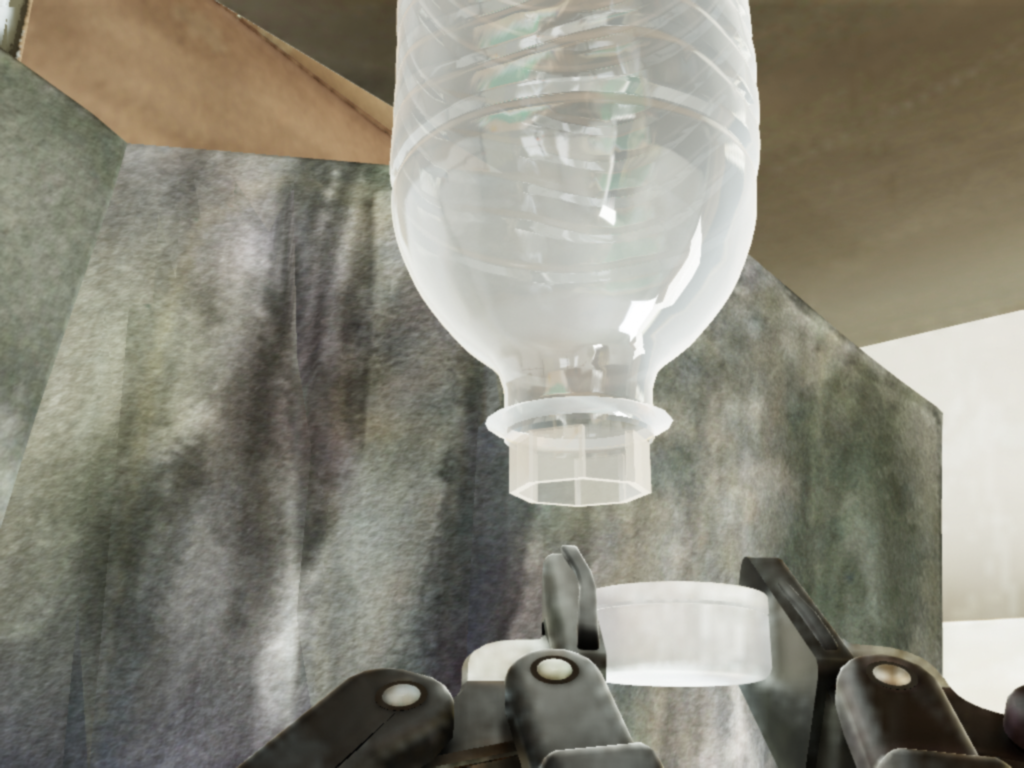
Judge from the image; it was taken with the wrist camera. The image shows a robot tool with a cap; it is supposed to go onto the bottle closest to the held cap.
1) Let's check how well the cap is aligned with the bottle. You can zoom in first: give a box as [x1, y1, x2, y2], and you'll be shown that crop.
[420, 178, 1010, 768]
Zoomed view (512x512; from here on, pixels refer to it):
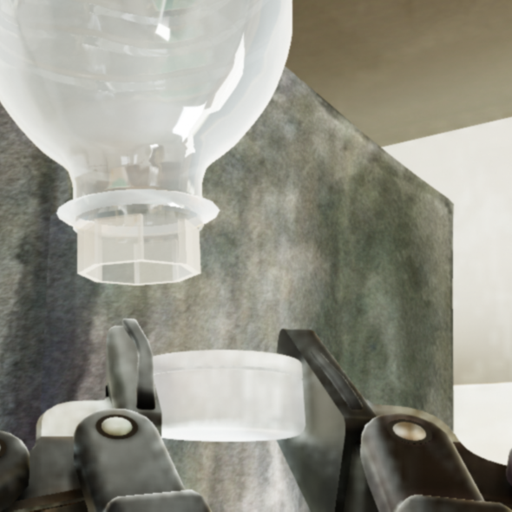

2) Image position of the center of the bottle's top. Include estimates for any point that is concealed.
(139,273)

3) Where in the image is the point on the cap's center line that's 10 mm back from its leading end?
(221,422)

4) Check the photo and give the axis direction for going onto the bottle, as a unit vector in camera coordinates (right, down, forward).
[0.00, -0.95, 0.32]

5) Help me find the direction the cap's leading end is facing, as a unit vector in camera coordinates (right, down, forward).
[0.02, -0.93, 0.37]

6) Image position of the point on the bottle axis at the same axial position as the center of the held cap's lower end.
(141,366)

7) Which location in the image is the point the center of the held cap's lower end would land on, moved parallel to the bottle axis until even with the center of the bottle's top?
(214,268)

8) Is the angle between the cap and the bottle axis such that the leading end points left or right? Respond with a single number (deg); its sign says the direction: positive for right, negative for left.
+1

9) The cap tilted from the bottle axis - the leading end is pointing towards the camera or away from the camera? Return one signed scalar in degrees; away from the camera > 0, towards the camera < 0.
+3

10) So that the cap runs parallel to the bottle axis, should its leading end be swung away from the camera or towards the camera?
Towards

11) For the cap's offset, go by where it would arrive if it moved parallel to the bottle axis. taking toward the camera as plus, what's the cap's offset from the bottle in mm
+3 mm

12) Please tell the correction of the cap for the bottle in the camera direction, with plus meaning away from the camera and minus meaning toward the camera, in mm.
+3 mm
